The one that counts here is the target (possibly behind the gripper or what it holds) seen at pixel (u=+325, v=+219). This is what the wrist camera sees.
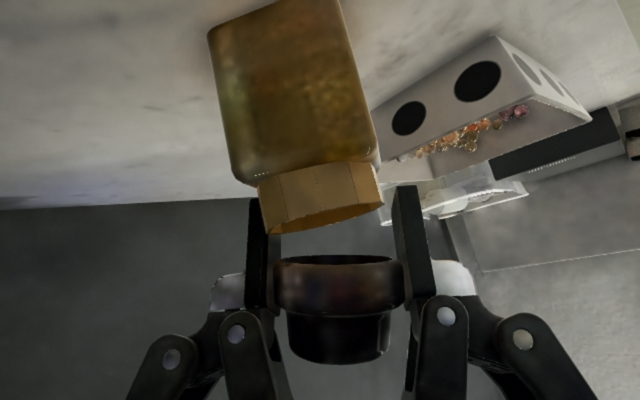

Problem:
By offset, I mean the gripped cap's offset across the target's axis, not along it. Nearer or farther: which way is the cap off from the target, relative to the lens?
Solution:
Farther

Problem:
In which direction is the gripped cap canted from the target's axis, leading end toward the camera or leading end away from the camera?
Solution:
toward

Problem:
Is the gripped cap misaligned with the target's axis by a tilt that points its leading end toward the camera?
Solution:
yes

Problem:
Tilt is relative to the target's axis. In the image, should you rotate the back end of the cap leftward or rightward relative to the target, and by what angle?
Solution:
Rightward, 13.3°

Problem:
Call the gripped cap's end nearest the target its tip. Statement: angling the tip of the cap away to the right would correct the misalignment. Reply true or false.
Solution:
false

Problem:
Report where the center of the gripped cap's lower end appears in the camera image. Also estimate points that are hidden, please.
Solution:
[336, 258]

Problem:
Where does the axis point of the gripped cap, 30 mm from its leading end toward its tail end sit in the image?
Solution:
[338, 345]

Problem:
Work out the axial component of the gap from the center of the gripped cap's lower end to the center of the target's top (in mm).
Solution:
12.8 mm

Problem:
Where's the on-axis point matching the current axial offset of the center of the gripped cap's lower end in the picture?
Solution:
[335, 258]

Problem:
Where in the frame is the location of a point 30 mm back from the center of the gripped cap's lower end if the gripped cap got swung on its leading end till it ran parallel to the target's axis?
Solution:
[358, 345]

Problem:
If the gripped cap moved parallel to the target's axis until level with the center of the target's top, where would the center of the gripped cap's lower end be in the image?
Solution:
[328, 223]

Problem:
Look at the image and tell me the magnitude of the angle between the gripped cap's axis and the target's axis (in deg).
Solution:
14.4°
